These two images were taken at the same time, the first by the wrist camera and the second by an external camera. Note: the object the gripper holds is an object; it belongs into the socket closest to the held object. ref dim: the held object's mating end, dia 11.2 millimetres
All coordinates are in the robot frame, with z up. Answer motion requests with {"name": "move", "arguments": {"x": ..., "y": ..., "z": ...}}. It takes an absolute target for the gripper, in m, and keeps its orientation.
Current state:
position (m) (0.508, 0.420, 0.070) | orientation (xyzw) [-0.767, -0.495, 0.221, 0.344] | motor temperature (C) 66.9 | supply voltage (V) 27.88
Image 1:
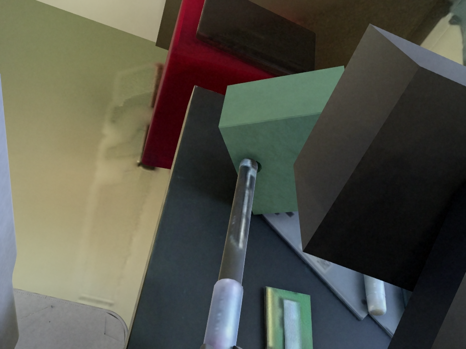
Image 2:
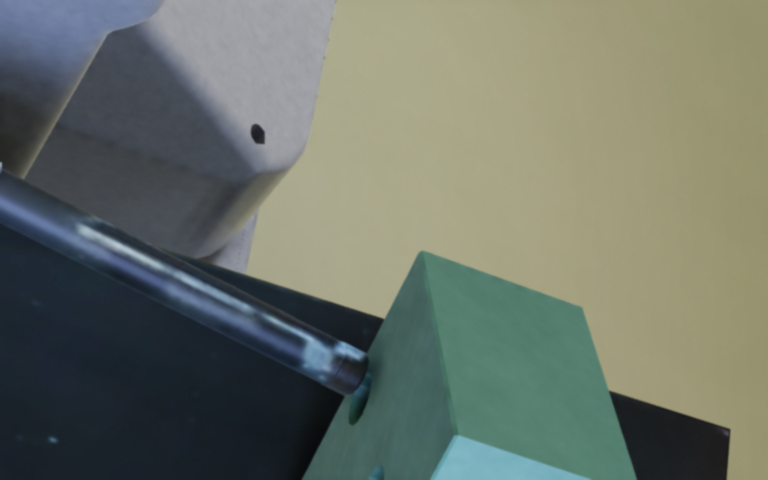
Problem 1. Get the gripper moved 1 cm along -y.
{"name": "move", "arguments": {"x": 0.508, "y": 0.410, "z": 0.070}}
